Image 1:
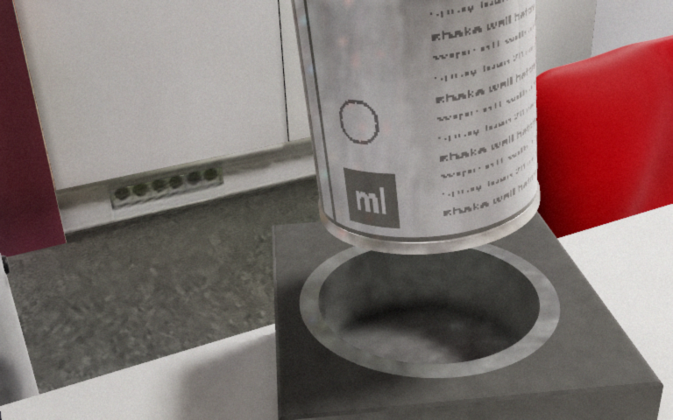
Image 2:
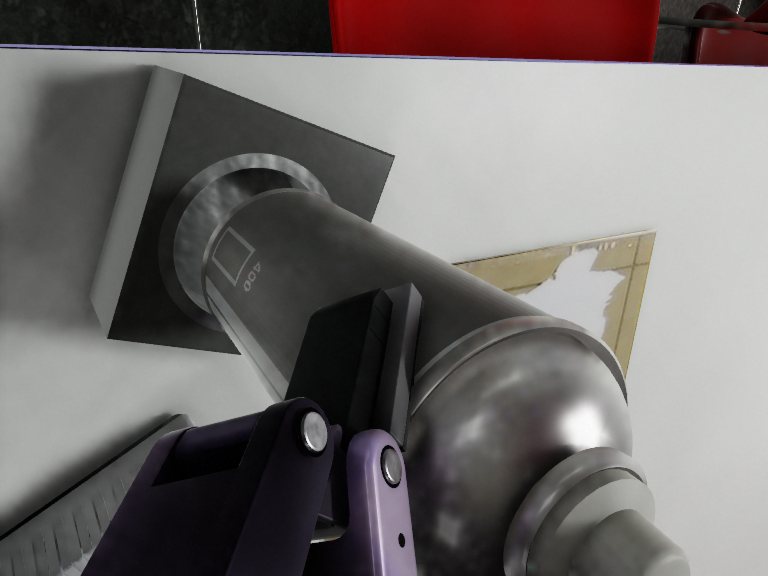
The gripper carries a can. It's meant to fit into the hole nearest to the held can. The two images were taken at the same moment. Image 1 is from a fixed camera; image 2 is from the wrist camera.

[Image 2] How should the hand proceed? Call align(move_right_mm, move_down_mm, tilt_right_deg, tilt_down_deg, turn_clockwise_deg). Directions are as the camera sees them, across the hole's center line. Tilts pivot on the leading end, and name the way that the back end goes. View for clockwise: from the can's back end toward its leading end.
align(-0.2, 0.8, 4, 3, 0)
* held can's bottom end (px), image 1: (427, 200)
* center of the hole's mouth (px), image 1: (427, 295)
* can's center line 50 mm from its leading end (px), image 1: (414, 36)
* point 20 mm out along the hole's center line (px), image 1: (428, 241)
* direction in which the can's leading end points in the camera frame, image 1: [0.12, 0.89, 0.43]
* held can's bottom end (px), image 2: (285, 270)
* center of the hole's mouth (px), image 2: (255, 247)
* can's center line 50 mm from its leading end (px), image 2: (335, 315)
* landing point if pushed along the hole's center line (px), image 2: (255, 245)
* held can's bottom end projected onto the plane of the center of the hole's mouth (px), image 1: (426, 294)
